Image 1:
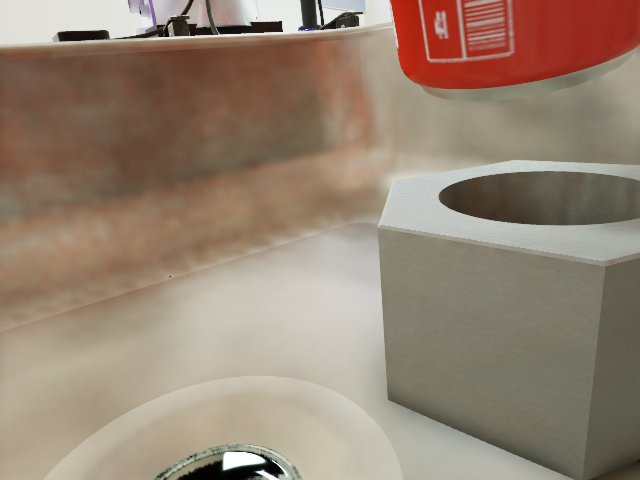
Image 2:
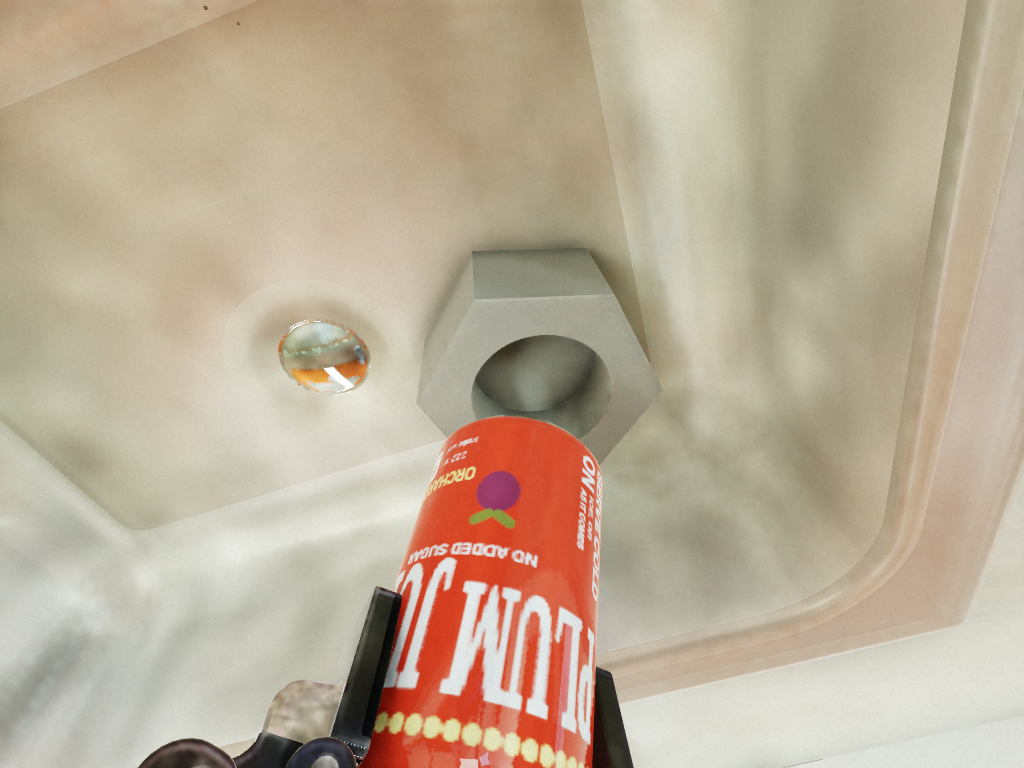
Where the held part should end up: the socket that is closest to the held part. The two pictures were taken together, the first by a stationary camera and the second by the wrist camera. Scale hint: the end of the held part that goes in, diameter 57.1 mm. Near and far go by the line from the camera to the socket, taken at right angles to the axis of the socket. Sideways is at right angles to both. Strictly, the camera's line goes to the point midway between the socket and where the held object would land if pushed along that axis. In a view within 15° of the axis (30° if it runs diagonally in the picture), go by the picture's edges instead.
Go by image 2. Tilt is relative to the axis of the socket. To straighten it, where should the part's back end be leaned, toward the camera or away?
It should be leaned toward the camera.
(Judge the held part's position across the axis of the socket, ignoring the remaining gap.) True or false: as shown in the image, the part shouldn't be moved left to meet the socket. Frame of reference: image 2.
True
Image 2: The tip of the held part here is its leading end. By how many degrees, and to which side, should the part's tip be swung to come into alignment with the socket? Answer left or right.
15 degrees, left
